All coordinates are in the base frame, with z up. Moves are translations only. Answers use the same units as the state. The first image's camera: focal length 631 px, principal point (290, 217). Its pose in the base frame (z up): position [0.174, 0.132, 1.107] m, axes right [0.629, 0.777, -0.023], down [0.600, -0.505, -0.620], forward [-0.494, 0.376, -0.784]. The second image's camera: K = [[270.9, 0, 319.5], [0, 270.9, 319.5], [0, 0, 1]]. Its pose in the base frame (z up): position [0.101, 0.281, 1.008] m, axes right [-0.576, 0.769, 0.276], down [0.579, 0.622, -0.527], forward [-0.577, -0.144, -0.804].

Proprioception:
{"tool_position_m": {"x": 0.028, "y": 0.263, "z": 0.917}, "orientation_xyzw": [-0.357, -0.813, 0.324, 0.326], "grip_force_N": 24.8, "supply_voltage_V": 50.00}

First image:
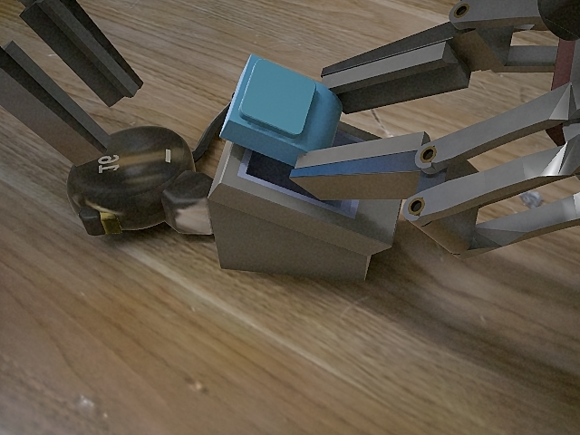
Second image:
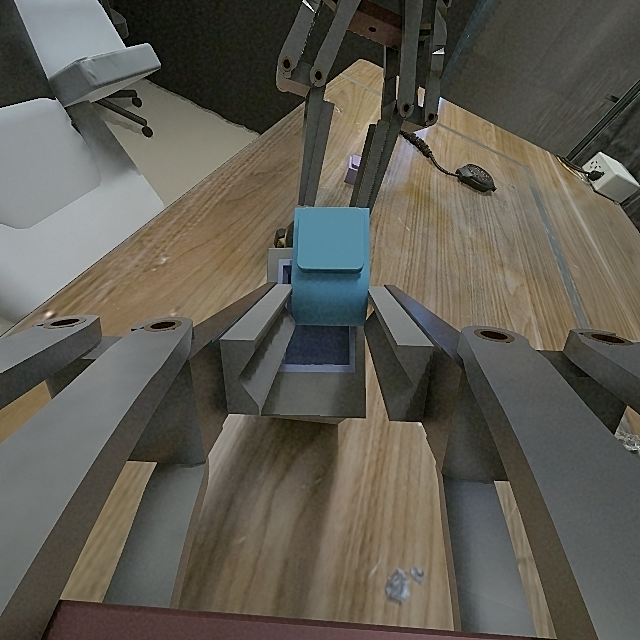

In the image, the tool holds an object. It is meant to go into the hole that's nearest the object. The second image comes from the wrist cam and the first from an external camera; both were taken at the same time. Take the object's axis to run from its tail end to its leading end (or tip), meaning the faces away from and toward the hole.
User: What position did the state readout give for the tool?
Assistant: {"x": 0.028, "y": 0.263, "z": 0.917}
